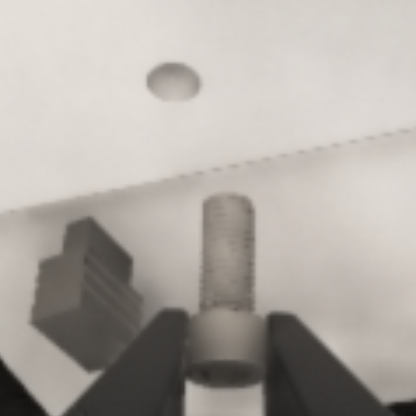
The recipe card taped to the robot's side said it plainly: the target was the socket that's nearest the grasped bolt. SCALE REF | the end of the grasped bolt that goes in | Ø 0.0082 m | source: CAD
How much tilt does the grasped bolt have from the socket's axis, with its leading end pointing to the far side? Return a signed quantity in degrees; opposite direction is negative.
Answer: -13.1
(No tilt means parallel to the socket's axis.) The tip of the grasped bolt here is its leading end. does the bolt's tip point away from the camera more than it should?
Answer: no
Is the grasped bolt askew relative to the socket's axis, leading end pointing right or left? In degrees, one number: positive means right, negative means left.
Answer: -0.8
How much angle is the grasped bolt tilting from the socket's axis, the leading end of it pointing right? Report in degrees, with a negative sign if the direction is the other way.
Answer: -0.8
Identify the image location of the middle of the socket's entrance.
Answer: [173, 83]
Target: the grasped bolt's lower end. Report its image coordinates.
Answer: [228, 205]
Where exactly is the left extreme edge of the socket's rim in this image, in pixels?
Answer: [147, 82]
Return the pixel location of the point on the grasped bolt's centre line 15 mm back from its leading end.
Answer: [227, 292]
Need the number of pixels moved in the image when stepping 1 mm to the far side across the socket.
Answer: 4.4
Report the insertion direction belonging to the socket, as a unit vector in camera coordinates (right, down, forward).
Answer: [0.00, -0.77, 0.63]
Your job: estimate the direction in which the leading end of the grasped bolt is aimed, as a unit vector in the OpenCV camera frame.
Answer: [0.00, -0.90, 0.44]
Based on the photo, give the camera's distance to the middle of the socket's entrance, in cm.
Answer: 19.1 cm
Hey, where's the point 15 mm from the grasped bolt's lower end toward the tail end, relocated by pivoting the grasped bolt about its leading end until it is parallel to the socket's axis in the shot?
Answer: [226, 280]
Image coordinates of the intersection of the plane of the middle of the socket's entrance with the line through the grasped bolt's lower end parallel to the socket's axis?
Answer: [231, 95]
